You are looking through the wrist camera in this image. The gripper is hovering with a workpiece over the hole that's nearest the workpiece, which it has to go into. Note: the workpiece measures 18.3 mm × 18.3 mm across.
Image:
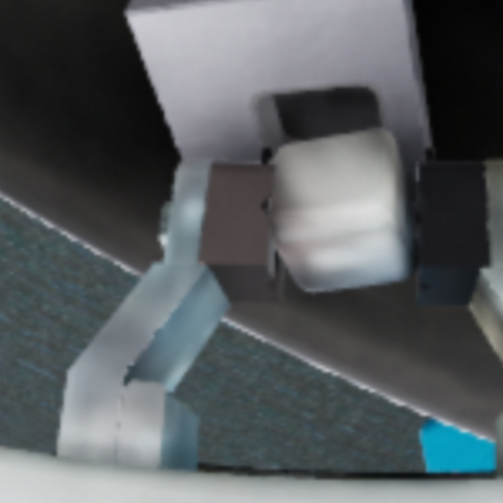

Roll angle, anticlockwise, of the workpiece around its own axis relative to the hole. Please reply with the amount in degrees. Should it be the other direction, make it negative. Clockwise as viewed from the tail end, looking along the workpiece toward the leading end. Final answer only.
6
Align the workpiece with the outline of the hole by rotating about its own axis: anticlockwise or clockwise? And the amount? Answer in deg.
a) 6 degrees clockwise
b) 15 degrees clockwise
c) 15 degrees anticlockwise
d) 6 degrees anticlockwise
a
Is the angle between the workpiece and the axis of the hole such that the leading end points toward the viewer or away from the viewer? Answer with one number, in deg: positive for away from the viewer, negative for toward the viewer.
-4
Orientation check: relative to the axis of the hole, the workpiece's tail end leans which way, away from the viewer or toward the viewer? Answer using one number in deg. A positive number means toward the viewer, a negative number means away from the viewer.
-4
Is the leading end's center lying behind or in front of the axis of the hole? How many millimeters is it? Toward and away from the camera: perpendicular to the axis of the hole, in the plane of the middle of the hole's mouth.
Behind, 1.9 mm
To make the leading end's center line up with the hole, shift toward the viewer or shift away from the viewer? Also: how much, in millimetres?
Toward, 1.9 mm
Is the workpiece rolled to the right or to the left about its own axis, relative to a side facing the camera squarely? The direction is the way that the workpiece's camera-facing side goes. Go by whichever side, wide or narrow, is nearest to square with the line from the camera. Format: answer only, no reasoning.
Left
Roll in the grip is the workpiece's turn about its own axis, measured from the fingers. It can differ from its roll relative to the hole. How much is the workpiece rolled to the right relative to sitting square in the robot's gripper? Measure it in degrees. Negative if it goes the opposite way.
-14
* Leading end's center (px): (347, 165)
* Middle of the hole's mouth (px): (323, 136)
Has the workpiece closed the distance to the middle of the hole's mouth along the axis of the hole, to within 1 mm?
No
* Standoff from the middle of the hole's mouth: 4.3 mm
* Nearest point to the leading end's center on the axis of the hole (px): (322, 154)
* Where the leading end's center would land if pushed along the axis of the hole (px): (348, 147)
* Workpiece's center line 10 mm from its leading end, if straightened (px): (344, 213)
